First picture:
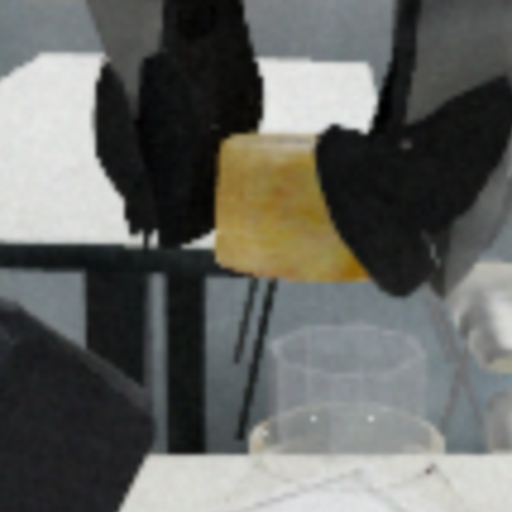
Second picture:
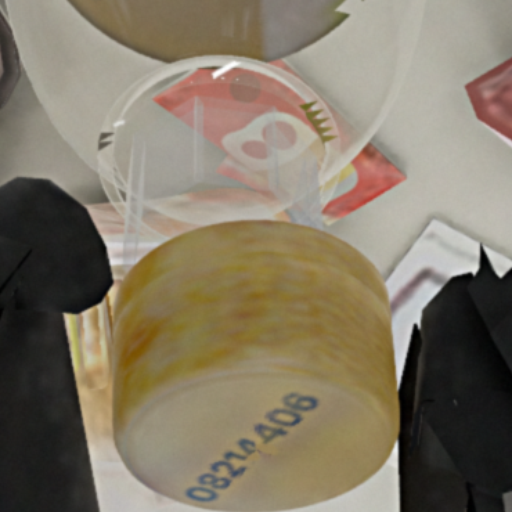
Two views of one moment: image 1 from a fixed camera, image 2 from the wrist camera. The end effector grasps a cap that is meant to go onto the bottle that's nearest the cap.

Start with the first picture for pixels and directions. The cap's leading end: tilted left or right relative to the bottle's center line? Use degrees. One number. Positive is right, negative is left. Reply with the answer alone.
-1

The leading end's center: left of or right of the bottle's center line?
left

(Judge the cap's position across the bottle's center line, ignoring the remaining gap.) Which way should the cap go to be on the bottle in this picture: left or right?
right

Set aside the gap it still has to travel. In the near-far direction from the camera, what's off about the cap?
It's too near the camera.

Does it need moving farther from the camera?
Yes.

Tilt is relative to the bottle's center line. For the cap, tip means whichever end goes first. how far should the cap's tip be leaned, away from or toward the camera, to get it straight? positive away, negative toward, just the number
+5°
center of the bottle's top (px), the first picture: [347, 348]
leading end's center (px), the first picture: [316, 260]
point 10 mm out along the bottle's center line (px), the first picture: [348, 284]
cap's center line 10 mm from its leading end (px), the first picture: [319, 191]
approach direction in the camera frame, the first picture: [-0.05, 0.94, 0.33]
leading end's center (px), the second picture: [251, 312]
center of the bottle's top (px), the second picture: [221, 251]
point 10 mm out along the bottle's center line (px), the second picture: [222, 313]
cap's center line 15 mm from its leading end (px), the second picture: [256, 431]
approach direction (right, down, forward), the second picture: [-0.02, -0.80, 0.60]
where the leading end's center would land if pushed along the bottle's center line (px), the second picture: [249, 220]
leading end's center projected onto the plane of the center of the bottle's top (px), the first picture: [314, 355]
